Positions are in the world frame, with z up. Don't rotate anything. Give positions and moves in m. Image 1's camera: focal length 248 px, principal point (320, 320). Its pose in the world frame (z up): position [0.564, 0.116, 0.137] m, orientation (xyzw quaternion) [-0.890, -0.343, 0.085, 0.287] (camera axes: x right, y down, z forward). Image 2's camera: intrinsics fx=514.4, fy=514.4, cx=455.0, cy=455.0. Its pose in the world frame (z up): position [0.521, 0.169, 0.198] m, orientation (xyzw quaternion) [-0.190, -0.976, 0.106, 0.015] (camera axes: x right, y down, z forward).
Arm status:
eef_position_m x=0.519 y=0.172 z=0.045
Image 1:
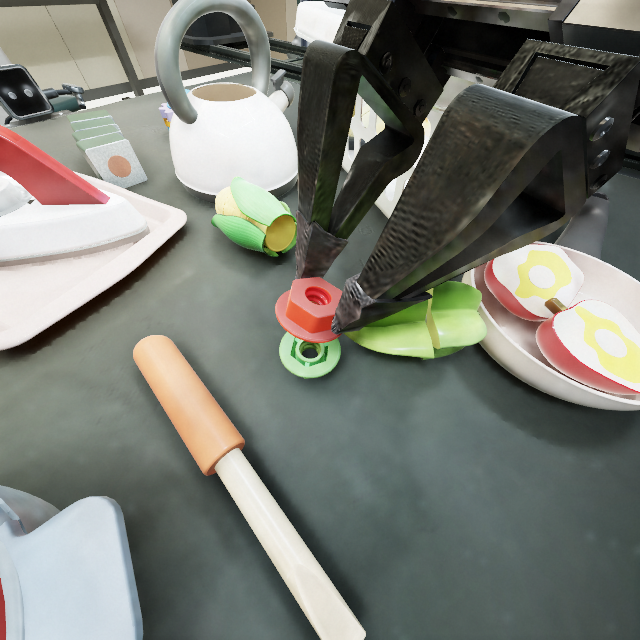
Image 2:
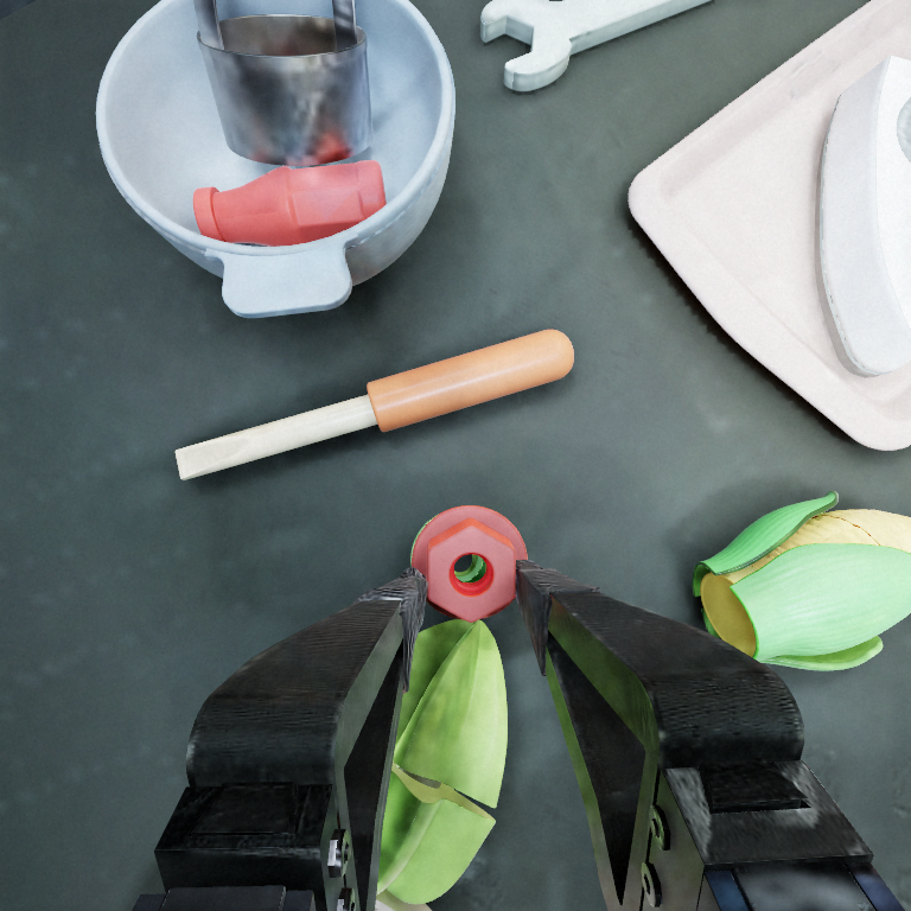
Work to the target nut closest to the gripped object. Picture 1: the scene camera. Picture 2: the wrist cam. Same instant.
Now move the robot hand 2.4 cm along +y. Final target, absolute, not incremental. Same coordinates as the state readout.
x=0.519 y=0.196 z=0.045

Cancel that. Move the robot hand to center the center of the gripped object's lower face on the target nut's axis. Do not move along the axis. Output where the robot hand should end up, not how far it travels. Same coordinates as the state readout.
x=0.521 y=0.169 z=0.045
